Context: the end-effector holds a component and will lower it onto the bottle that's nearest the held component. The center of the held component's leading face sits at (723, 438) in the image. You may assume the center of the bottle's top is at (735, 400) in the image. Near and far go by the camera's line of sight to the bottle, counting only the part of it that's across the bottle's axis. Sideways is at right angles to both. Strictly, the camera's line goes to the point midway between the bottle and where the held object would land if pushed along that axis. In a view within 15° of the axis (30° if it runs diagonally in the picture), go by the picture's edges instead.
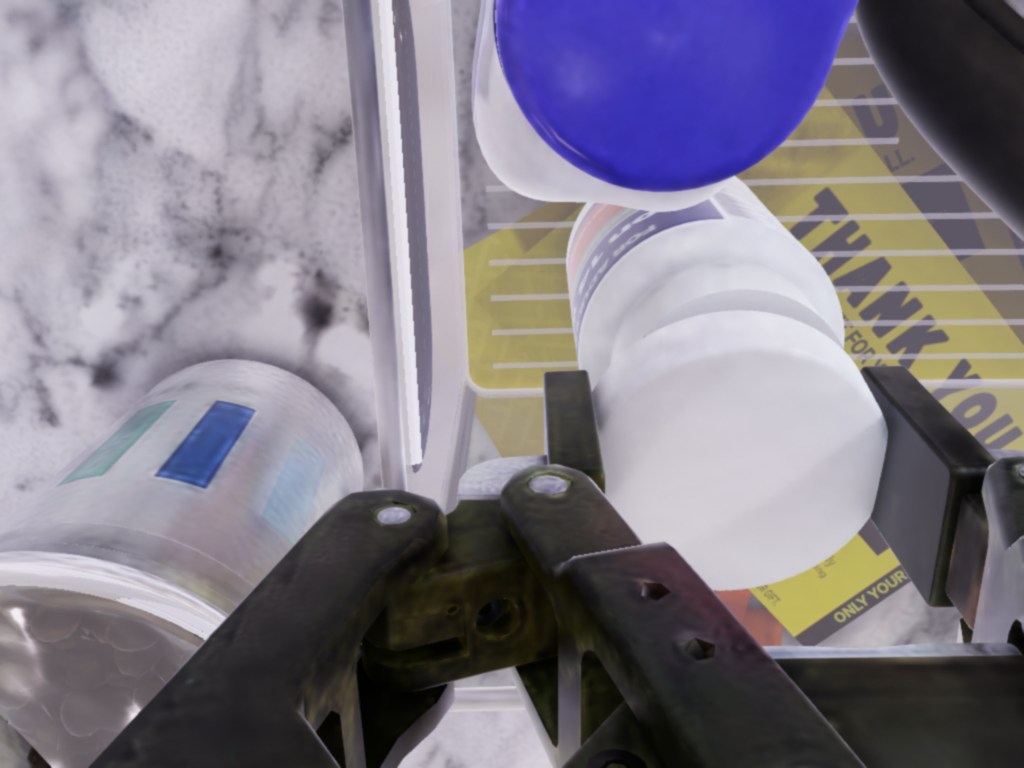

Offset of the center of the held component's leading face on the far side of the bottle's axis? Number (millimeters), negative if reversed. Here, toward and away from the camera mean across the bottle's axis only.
-2.6
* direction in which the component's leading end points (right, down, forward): [0.01, -0.53, 0.85]

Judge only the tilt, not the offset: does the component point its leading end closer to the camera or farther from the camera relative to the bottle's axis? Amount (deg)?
closer, 7.5°
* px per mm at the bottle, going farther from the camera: 5.1
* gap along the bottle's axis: 16.1 mm

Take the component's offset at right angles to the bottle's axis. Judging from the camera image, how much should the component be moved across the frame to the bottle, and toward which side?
4.1 mm toward the right

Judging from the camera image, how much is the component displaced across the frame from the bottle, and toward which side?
4.1 mm toward the left

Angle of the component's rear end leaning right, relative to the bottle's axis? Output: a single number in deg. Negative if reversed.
-3.1

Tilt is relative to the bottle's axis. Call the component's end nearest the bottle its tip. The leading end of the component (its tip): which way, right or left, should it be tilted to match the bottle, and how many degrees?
Left, 3.1°
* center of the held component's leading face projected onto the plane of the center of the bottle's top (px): (707, 397)
